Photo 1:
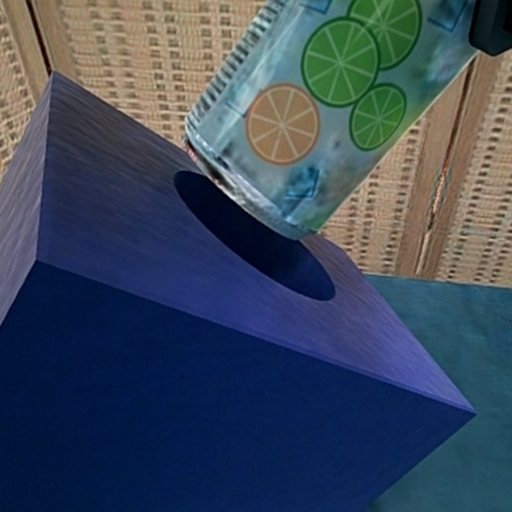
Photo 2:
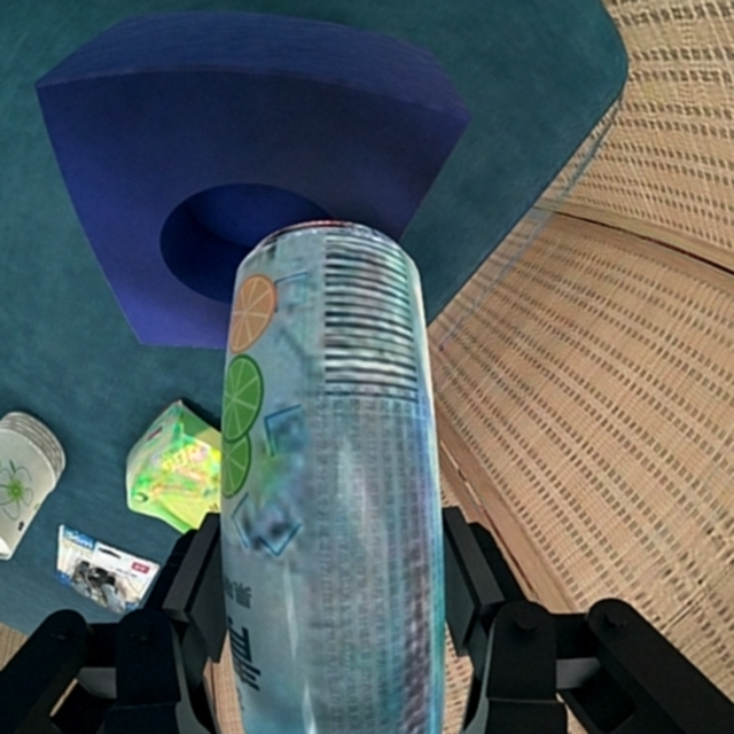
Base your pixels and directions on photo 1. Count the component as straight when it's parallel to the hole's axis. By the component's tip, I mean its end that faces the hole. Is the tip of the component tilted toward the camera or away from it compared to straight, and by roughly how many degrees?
Toward the camera, 2°
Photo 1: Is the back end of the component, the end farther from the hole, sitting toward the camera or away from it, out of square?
Away from it
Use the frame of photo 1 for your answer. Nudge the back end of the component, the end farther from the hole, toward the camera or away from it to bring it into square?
Toward the camera
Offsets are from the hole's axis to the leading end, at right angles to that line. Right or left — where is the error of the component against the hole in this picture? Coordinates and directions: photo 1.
Left
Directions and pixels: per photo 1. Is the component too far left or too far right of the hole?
left
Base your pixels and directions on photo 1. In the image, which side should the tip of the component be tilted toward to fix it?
Right
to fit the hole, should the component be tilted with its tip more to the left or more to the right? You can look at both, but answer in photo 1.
right
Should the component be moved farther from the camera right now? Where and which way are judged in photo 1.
No
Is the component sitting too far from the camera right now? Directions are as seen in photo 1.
Yes
